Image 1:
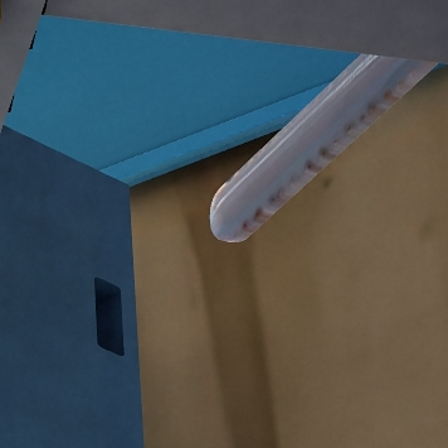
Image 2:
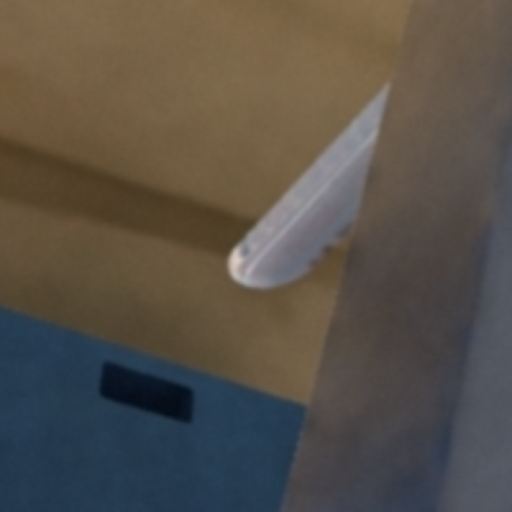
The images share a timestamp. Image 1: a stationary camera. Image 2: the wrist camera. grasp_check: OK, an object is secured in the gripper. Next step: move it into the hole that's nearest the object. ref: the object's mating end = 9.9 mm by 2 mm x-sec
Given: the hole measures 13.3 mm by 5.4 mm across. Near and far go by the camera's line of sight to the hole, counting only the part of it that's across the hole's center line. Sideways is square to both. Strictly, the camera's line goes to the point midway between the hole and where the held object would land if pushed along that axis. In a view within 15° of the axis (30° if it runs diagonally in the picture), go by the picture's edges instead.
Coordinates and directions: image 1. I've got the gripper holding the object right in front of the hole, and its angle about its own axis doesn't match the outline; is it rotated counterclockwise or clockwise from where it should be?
It's rotated 8° counterclockwise from where it should be.
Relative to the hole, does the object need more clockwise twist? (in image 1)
Yes.
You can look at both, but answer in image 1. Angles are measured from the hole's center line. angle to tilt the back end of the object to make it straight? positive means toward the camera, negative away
-2°
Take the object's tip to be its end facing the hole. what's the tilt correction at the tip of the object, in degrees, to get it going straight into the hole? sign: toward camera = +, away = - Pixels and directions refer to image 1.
+2°
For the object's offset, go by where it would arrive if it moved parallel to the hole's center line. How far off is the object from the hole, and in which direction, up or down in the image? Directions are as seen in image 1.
1.5 mm up
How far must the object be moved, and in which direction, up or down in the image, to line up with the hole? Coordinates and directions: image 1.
1.5 mm down
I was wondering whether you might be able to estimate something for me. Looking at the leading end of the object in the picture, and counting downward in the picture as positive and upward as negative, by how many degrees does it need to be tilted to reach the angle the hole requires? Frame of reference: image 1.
-6°
